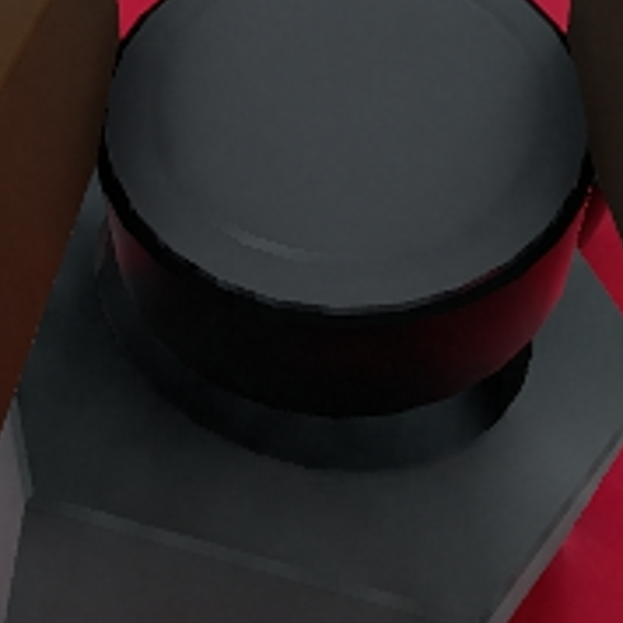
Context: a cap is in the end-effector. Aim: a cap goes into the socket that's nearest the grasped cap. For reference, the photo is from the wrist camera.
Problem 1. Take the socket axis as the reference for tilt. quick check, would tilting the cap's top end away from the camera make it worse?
no

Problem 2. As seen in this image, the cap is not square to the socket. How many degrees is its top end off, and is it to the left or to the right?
10 degrees, to the left

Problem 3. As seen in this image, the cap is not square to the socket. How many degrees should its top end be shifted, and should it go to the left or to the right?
10 degrees, to the right
